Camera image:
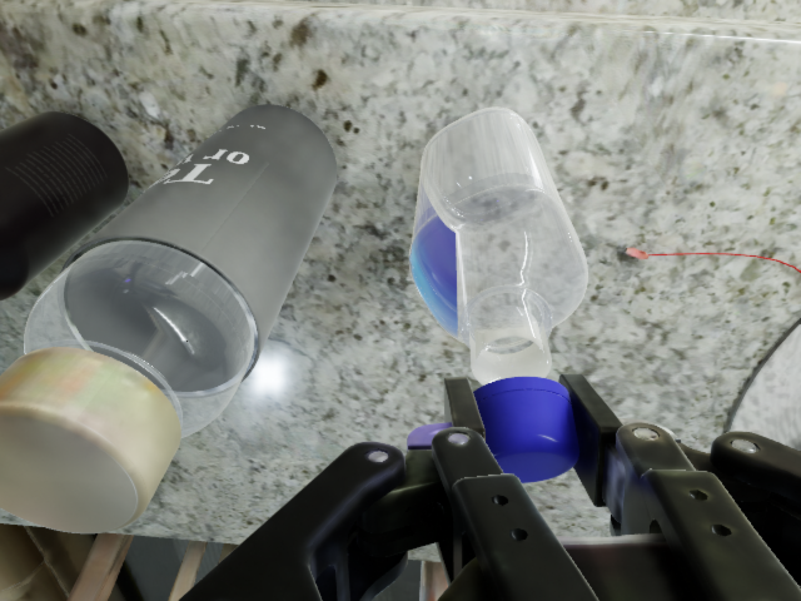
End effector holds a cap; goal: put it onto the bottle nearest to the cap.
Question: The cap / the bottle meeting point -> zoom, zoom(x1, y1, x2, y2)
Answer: zoom(450, 300, 650, 500)
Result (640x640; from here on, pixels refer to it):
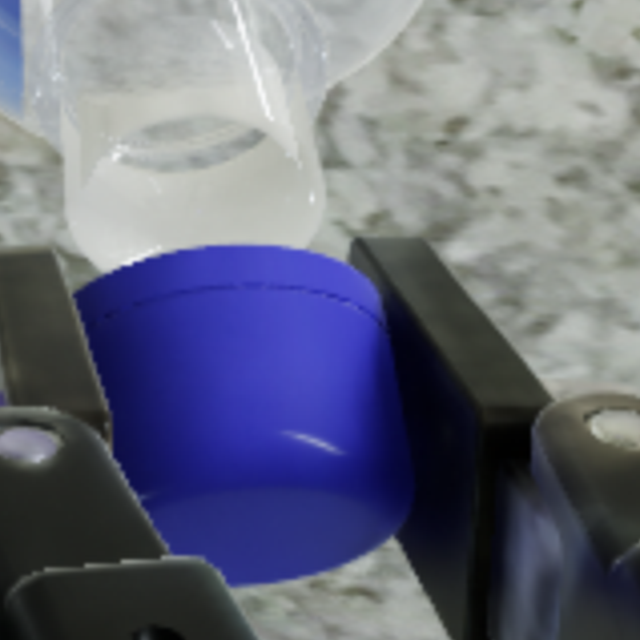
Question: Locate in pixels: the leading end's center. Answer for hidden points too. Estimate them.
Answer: (212, 325)
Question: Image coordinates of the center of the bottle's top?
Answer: (194, 204)
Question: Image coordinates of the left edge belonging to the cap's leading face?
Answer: (48, 344)
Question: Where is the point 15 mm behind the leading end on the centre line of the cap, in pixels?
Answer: (237, 483)
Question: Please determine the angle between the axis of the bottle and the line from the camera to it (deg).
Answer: 41°
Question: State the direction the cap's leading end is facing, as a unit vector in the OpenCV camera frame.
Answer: [-0.01, -0.79, 0.62]
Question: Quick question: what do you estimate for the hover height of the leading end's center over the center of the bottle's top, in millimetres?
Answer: 16.4 mm
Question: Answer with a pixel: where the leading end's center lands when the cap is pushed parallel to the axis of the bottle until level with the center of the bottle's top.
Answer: (194, 206)
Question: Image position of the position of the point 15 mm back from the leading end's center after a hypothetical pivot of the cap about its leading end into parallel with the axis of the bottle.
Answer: (230, 452)
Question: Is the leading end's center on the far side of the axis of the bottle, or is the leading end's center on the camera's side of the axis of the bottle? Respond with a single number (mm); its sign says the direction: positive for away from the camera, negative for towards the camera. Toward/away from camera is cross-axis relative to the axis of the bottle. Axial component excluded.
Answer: 0.3
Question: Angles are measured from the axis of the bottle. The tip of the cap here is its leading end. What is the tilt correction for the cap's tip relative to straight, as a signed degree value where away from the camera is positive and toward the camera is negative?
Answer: +18°
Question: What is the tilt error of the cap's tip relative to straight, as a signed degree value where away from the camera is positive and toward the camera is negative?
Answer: -18°
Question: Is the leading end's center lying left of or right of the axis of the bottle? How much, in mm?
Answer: 0.0 mm
